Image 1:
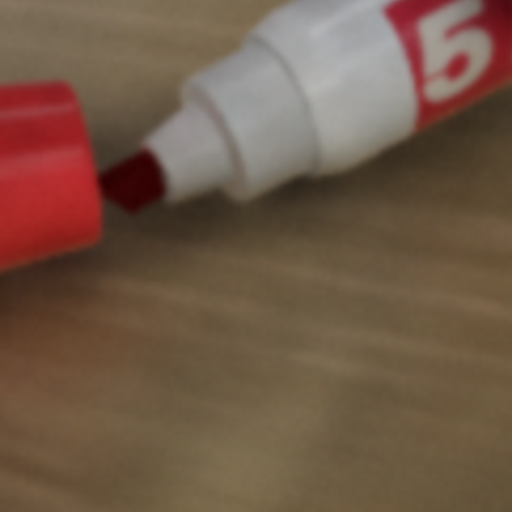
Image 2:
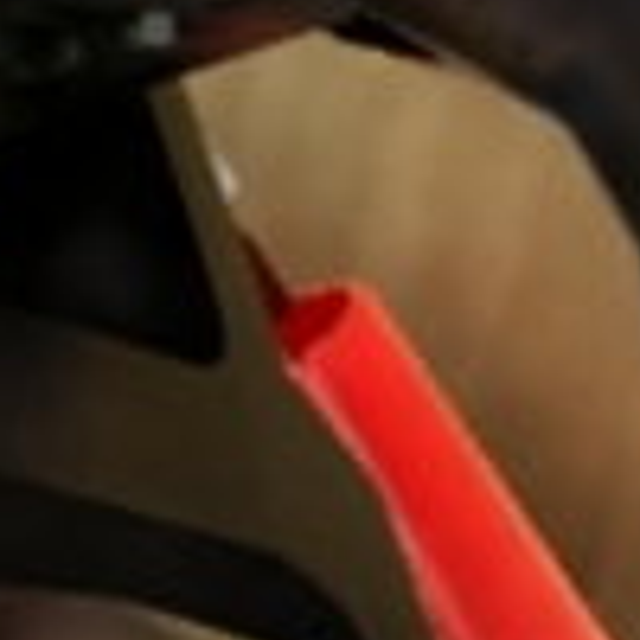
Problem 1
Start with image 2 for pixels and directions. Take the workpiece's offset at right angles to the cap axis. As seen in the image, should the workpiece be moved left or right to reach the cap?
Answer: Left
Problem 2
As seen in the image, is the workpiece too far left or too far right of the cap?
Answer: Too far right
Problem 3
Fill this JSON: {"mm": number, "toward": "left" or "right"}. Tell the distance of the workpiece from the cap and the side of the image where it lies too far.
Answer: {"mm": 2.9, "toward": "right"}
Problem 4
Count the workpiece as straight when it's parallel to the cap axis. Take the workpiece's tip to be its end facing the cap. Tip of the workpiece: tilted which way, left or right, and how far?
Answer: 14° to the right
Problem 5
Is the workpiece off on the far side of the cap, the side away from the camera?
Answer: Yes
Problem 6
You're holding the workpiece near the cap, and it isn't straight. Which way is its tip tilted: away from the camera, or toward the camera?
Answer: away
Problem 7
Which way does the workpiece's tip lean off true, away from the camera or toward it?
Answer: Away
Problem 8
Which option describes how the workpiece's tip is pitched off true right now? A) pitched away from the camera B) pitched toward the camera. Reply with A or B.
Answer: A
